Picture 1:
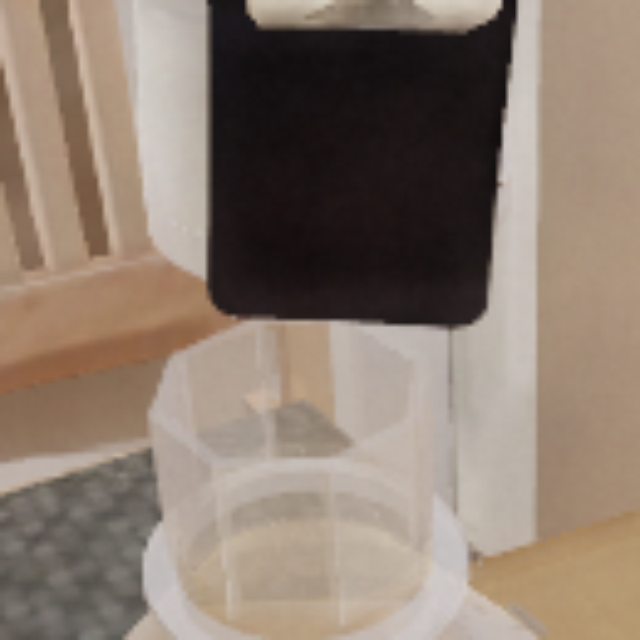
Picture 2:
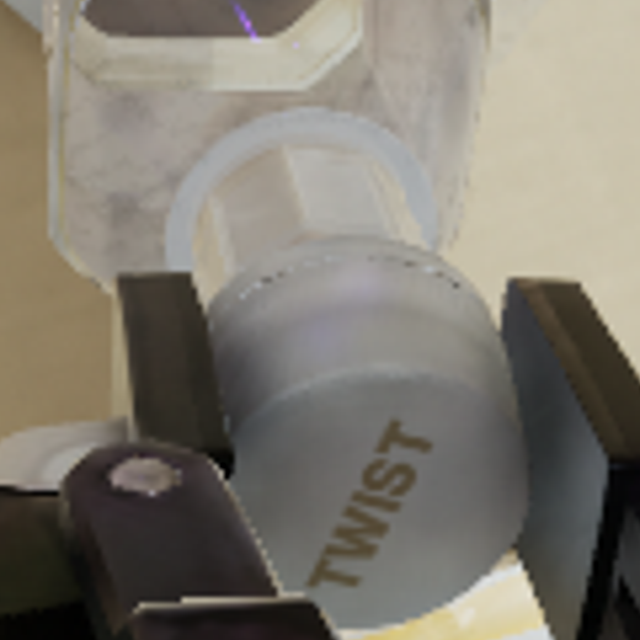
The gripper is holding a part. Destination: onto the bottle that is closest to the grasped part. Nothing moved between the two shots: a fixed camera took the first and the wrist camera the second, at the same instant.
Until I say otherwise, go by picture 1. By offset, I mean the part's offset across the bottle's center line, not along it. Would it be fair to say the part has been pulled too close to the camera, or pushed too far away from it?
pushed
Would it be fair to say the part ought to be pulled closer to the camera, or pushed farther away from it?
pulled
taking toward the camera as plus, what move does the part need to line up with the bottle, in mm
+1.5 mm
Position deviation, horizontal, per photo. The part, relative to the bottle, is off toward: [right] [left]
Right
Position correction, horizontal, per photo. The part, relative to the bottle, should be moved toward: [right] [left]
Left
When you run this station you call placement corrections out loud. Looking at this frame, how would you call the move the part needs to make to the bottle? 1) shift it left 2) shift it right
1
